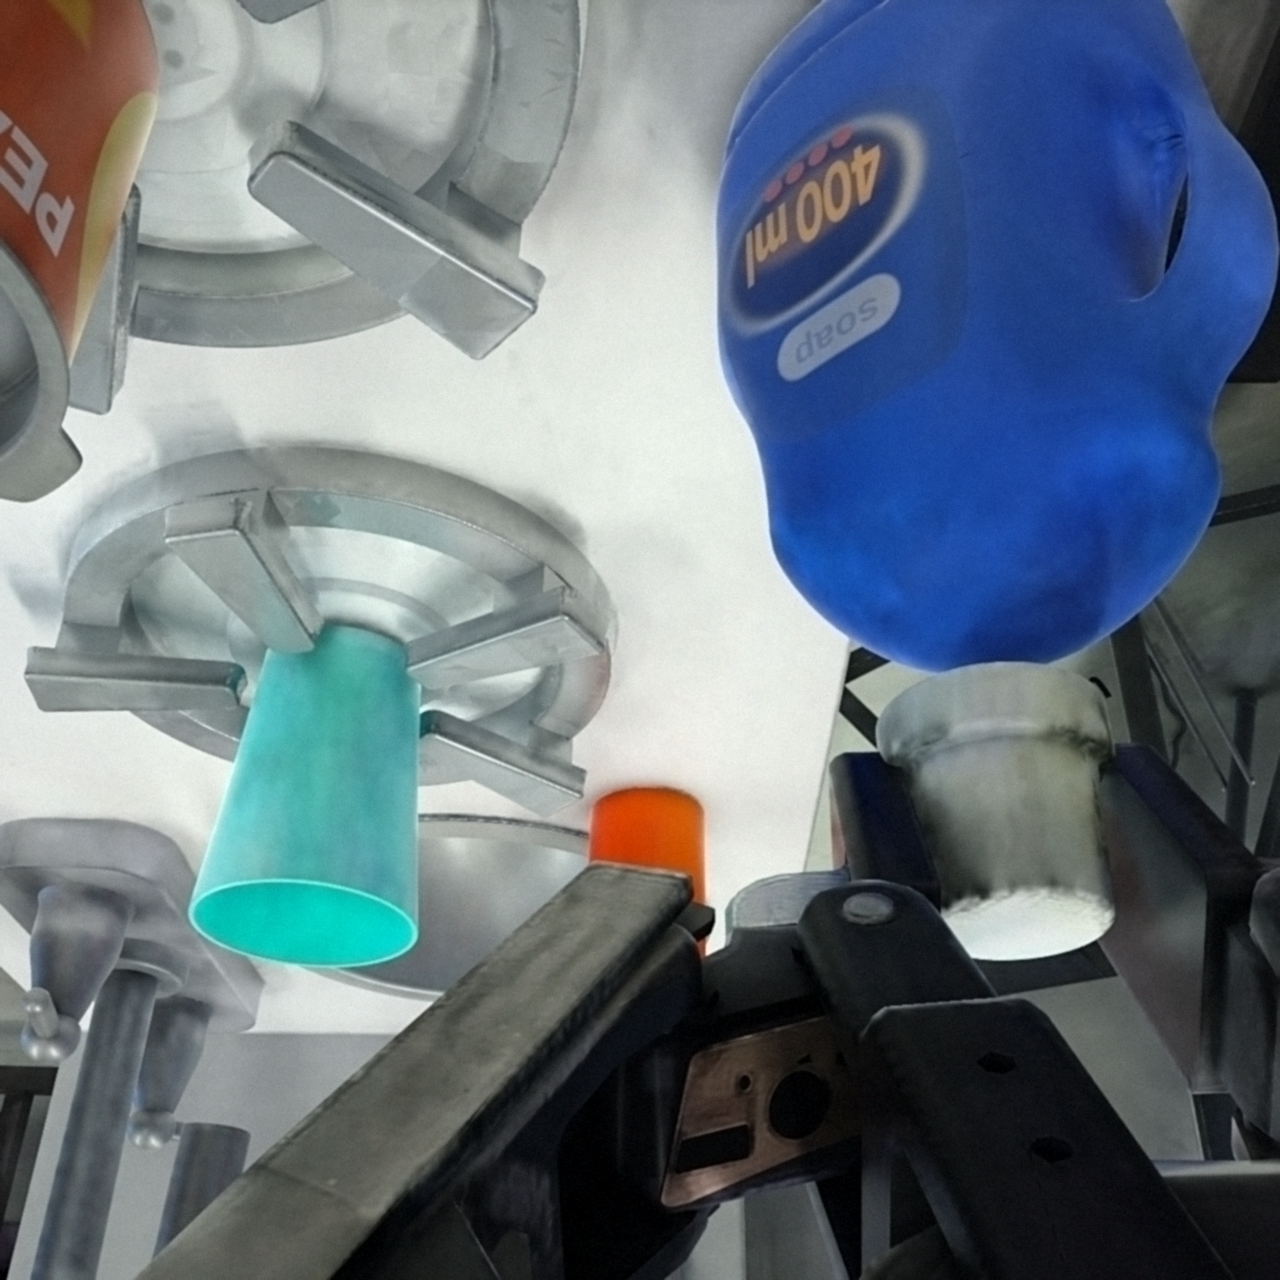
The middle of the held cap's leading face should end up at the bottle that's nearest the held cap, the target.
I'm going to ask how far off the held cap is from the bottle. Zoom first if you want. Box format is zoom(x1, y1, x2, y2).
zoom(800, 480, 1250, 930)
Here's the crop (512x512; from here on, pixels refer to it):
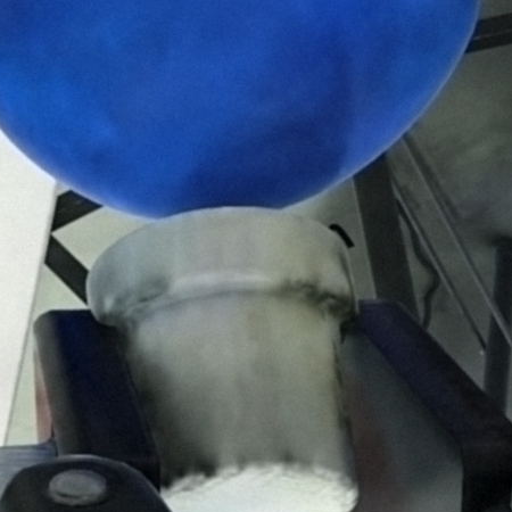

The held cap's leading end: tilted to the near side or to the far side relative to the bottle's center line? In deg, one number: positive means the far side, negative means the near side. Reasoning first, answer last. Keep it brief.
If it were straight, the held cap would be seen about 60° from end-on
It's seen about 61° from end-on
Its back end leans 61 - 60 = 1° to the far side, so its leading end points to the near side
Answer: -1

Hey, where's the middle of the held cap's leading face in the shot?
(215, 272)

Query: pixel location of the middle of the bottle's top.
(255, 183)

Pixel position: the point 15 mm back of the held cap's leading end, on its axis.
(235, 411)

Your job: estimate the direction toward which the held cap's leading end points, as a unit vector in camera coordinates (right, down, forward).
[0.01, -0.84, 0.55]

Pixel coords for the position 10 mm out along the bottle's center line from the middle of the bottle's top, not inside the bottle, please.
(268, 267)
